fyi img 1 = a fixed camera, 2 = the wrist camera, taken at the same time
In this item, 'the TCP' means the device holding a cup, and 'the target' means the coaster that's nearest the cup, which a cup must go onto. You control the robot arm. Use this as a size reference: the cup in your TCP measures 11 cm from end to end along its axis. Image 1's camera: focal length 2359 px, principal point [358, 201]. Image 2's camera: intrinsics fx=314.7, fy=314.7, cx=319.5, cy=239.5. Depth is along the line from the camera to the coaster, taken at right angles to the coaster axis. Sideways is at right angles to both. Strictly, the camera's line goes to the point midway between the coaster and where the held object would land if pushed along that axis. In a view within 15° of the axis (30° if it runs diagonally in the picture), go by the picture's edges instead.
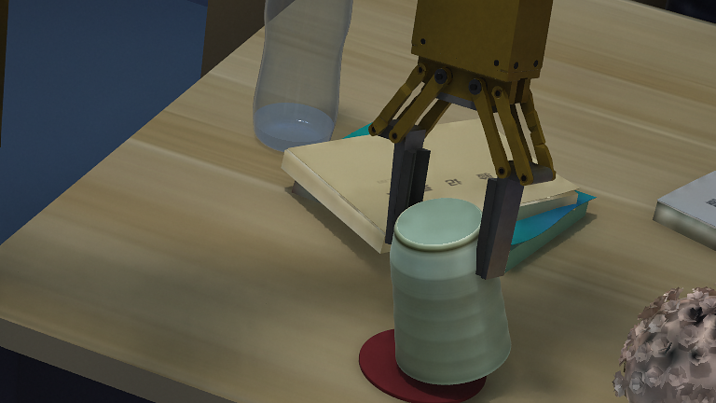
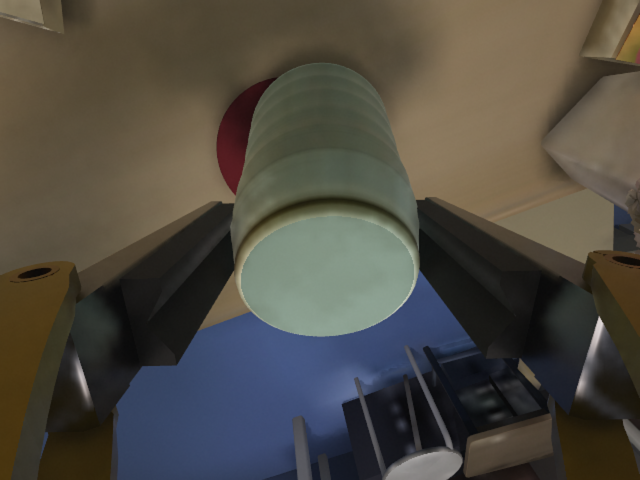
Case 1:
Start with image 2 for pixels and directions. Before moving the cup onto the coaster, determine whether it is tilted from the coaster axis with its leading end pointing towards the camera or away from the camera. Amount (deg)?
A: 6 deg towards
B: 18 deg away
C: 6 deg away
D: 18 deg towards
A

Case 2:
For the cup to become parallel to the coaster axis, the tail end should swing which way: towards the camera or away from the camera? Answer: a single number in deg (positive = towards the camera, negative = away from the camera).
6

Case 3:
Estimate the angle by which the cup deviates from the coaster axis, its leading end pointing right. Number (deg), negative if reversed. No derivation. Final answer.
11

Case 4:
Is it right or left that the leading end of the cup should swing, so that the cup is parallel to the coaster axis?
left

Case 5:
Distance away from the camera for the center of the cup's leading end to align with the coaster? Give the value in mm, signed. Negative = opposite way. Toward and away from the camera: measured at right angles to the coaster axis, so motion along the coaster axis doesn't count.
5.0

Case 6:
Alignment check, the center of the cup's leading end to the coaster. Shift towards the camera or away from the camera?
away

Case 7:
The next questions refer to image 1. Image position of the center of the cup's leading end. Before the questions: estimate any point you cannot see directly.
[453, 350]

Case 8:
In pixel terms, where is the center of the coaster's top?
[422, 363]

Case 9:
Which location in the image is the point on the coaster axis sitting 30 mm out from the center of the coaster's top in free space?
[428, 328]

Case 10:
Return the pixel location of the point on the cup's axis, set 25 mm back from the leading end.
[450, 321]

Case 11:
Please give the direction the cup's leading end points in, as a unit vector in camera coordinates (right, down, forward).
[0.09, 0.84, 0.54]

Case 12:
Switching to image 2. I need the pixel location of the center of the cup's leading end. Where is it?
[319, 141]

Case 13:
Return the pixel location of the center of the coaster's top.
[292, 157]

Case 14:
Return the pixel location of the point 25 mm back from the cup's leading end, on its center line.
[321, 161]

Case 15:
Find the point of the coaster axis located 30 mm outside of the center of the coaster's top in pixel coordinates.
[297, 172]

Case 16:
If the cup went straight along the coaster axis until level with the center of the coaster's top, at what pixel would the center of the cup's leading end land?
[315, 136]

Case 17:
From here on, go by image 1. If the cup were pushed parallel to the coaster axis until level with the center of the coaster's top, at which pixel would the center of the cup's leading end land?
[450, 367]
